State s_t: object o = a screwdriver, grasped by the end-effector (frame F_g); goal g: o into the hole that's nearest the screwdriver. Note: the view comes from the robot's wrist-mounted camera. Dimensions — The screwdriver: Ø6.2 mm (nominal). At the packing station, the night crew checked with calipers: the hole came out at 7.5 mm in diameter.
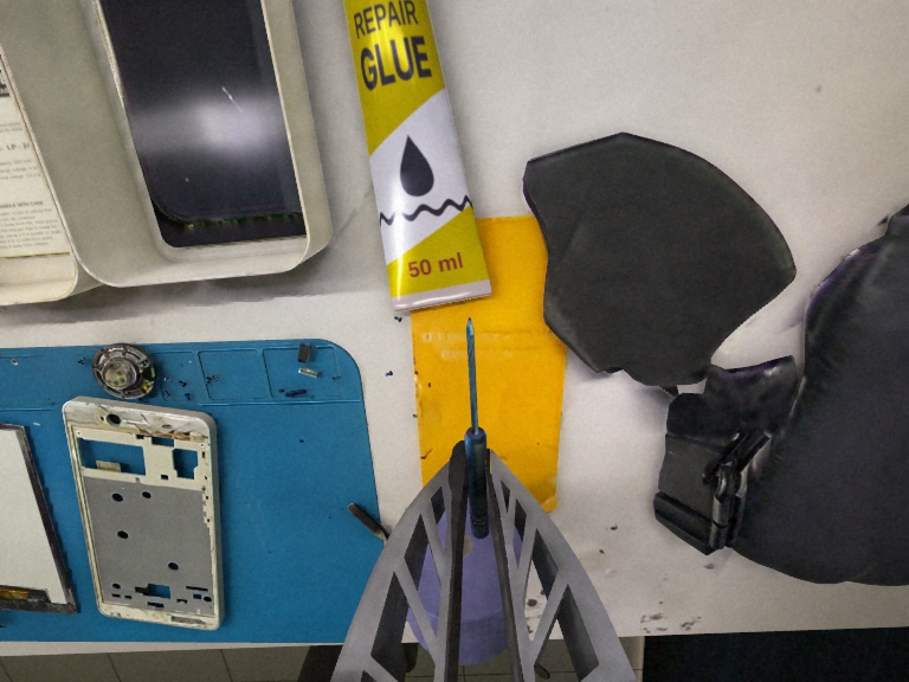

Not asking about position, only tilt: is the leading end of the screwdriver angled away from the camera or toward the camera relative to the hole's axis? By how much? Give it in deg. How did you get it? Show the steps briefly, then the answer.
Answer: Leading end at (480, 531)
50 mm back along its center line: (474, 419)
If it were straight, that would be at (477, 425)
The difference has a component of 6.3 px away from the camera
At about 2.76 px/mm, that's 6.3 / 2.76 = 2.3 mm
Its back end leans asin(2.3 / 50) = 3° that way, so its leading end points toward the camera
Answer: 3° toward
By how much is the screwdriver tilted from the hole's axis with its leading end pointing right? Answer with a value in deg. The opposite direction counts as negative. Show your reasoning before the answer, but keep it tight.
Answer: Leading end at (480, 531)
50 mm back along its center line: (474, 419)
If it were straight, that would be at (477, 425)
The difference has a component of 2.5 px left
At about 3.77 px/mm, that's 2.5 / 3.77 = 0.7 mm
Its back end leans asin(0.7 / 50) = 1° that way, so its leading end points right
Answer: 1
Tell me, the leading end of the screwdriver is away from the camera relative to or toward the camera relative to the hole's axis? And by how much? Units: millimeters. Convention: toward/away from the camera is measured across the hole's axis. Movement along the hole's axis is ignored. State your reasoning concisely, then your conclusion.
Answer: Leading end at (480, 531), hole at (461, 545)
Gap along the axis ≈ 15.4 mm
Pushed straight in, it lands at (480, 555)
Its miss has a component of 11.1 px toward the camera
Scale that way ≈ 2.76 px/mm
Offset = 11.1 / 2.76 = 4.0 mm
Answer: 4.0 mm toward
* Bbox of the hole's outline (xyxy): [451, 535, 471, 555]
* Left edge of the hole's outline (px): (450, 545)
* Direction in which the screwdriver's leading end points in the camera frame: [0.06, 0.84, 0.53]
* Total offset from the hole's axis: 7.9 mm
